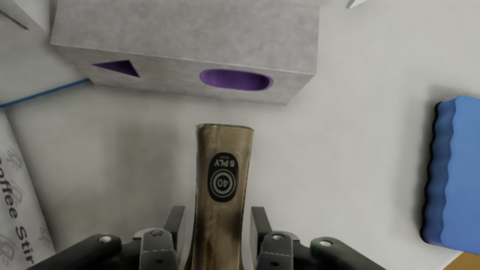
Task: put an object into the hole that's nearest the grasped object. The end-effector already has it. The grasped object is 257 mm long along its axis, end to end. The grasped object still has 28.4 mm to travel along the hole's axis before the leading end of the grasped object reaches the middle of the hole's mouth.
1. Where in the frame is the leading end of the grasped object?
(225, 126)

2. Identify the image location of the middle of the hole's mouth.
(236, 80)

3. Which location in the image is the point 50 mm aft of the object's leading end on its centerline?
(216, 215)

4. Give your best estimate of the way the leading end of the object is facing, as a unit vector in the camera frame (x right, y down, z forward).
[0.08, -0.99, 0.14]

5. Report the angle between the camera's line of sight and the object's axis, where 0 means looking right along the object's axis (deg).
81 degrees

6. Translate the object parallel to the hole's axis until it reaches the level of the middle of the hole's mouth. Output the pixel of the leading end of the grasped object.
(229, 79)

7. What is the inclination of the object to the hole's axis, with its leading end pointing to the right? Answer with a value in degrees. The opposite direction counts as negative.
0
